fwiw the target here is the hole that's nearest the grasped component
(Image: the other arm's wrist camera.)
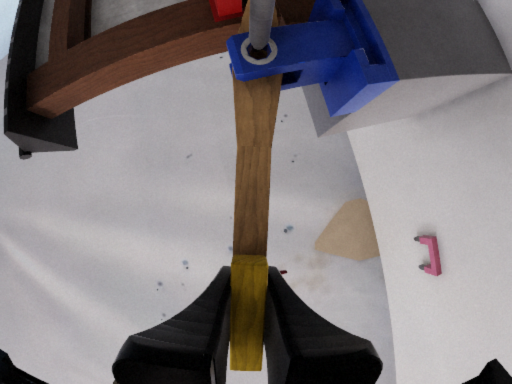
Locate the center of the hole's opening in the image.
(259, 49)

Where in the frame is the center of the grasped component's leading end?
(258, 45)

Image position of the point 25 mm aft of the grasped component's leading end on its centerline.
(262, 3)

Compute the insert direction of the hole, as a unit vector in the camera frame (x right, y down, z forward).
[-0.05, -0.01, 1.00]

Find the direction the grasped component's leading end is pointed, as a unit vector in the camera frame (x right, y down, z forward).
[-0.04, 0.07, 1.00]

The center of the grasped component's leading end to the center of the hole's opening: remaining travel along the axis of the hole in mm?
1.8 mm

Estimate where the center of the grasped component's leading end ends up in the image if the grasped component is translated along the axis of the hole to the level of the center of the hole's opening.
(258, 47)

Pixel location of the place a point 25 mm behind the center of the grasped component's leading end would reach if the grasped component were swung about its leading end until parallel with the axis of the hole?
(262, 7)

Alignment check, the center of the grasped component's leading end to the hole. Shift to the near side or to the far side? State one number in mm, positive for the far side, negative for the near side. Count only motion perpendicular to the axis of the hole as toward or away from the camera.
-0.7

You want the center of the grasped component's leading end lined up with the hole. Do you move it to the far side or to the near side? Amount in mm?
Near side, 0.7 mm

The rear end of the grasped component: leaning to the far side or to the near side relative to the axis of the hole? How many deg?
Far side, 4 deg

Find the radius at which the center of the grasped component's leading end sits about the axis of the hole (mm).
0.8 mm
